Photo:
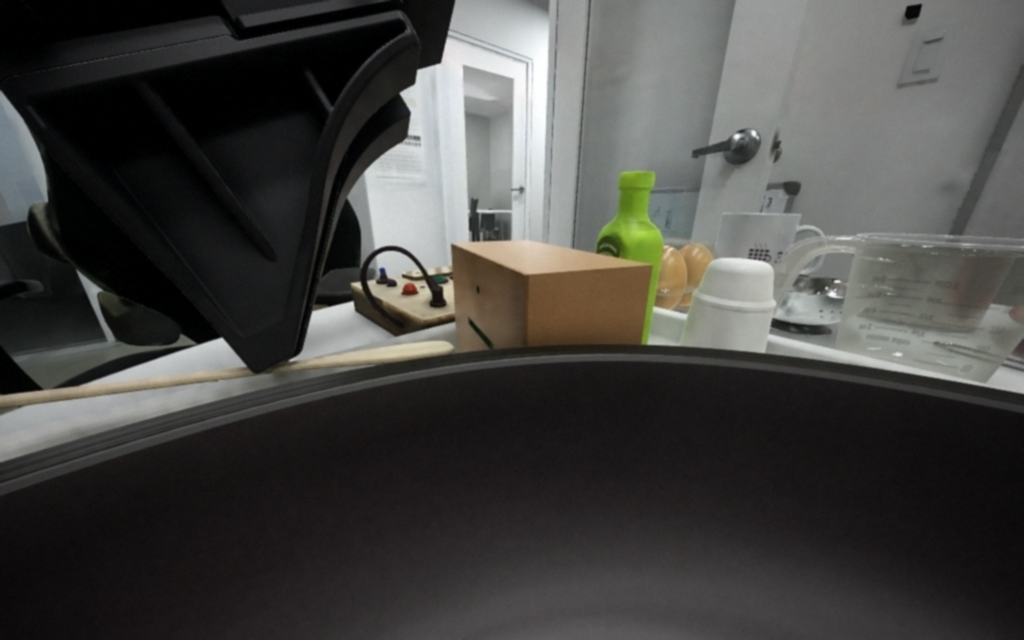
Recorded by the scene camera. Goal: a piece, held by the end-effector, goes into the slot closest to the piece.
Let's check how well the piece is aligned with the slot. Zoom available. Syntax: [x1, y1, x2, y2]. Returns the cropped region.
[170, 140, 570, 540]
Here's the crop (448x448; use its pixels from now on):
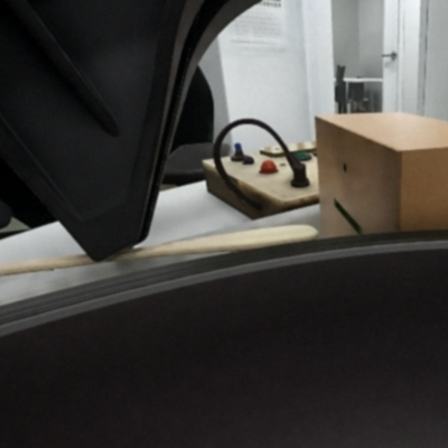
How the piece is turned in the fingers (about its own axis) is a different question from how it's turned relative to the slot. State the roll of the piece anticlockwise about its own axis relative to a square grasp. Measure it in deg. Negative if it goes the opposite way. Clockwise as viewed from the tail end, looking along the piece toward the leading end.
-7
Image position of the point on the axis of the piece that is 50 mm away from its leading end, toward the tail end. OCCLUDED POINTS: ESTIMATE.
[158, 250]
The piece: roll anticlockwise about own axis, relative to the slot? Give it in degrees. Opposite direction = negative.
13
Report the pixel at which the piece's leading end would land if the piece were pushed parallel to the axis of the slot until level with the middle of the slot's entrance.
[346, 226]
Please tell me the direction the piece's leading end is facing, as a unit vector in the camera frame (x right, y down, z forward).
[0.93, -0.09, 0.37]
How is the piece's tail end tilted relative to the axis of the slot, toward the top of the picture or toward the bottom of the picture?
up
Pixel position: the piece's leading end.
[315, 230]
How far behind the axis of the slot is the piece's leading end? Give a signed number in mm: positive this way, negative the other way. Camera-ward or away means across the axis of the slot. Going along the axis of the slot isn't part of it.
1.4
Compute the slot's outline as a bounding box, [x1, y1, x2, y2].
[335, 200, 359, 233]
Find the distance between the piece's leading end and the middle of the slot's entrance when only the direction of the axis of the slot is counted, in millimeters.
12.1 mm
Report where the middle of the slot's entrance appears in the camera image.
[346, 215]
